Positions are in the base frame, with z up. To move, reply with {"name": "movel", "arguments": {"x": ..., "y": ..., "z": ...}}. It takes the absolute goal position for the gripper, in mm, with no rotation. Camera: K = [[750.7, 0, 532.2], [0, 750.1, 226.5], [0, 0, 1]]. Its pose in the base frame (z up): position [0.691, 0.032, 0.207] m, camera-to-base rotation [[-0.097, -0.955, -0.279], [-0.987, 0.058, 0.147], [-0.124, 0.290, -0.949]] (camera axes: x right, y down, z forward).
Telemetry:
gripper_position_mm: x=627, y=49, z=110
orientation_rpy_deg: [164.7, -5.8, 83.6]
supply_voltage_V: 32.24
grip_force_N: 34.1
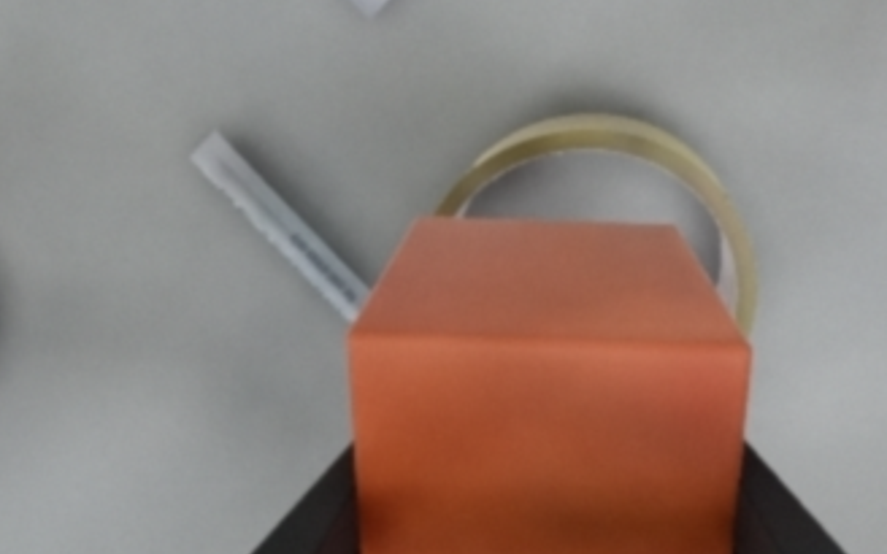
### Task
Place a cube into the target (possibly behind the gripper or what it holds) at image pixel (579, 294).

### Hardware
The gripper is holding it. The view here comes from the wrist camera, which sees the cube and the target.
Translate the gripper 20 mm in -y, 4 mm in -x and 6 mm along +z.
{"name": "movel", "arguments": {"x": 623, "y": 29, "z": 116}}
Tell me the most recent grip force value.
34.1 N
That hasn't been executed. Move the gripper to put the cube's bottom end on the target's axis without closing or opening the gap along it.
{"name": "movel", "arguments": {"x": 617, "y": 46, "z": 110}}
